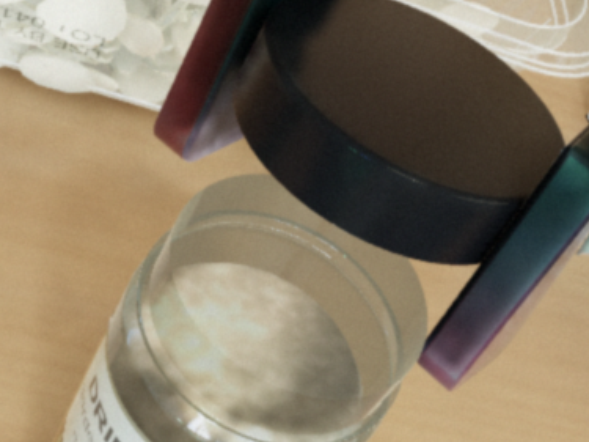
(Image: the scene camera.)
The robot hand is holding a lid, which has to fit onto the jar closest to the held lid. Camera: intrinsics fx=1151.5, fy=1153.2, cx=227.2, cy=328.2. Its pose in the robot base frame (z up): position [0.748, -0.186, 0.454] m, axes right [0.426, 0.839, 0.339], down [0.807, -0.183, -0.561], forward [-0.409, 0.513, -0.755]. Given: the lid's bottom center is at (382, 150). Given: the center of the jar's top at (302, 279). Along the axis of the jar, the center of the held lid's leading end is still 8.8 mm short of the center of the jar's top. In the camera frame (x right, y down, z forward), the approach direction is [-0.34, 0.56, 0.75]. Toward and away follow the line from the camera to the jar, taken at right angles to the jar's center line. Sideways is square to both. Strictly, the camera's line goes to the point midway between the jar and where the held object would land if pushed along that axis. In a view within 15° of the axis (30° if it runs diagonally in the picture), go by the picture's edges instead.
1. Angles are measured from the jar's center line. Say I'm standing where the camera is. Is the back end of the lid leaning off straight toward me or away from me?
Away
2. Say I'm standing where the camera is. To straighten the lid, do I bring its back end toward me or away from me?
Toward
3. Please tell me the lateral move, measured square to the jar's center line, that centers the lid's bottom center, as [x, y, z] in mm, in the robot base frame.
[11.9, -15.6, 0.0]
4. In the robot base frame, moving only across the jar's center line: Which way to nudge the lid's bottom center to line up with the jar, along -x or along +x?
+x
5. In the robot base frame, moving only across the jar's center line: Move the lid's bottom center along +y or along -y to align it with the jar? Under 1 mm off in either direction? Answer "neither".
-y
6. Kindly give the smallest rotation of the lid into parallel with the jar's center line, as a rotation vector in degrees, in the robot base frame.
[5, 6, 0]
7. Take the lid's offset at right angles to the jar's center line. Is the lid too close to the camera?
No.
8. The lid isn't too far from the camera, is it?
Yes, it is.
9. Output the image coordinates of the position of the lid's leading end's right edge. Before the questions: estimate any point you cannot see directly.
(523, 235)
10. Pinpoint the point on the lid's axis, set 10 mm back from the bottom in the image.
(418, 90)
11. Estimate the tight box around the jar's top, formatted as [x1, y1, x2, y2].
[169, 174, 428, 398]
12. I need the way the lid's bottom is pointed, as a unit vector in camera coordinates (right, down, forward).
[-0.37, 0.66, 0.65]
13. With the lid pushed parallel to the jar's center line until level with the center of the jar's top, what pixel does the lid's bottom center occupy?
(354, 193)
